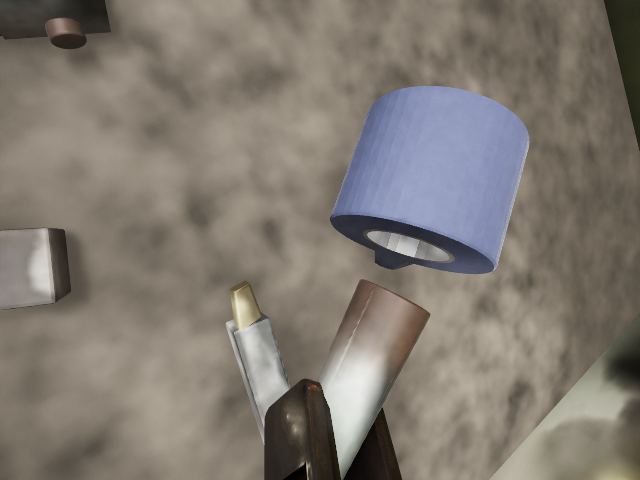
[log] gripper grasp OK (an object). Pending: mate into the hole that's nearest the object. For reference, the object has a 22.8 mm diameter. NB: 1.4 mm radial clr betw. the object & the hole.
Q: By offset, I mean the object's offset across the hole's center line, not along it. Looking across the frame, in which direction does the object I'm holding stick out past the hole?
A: To the right.
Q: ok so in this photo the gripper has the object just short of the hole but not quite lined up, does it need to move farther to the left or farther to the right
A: farther to the left
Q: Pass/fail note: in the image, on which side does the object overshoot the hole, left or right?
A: Right
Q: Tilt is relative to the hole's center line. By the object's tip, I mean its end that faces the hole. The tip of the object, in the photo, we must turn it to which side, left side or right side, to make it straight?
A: left
